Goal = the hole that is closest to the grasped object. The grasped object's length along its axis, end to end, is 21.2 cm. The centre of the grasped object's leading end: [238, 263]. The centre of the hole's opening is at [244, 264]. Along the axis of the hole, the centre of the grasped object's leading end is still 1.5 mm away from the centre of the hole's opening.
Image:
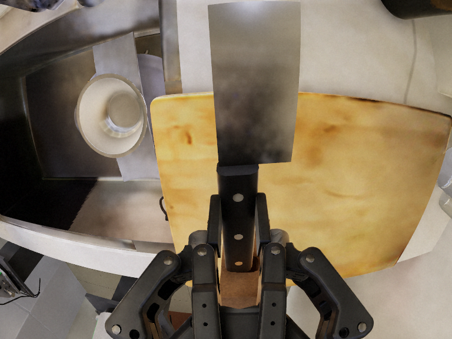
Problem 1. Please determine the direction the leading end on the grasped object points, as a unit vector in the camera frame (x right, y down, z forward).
[0.06, 0.83, 0.56]
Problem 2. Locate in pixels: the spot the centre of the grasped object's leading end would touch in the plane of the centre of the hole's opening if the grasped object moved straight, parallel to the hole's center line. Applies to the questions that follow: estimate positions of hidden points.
[238, 264]
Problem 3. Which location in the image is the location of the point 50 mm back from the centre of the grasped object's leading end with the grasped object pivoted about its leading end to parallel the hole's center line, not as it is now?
[237, 226]
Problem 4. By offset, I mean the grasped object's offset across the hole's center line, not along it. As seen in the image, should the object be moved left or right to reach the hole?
Right
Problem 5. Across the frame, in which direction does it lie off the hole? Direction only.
left
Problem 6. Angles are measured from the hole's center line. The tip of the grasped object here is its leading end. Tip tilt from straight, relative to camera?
9° away from the camera.
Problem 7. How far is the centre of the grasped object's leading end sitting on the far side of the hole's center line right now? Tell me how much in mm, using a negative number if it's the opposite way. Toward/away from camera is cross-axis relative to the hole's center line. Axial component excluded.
-0.5
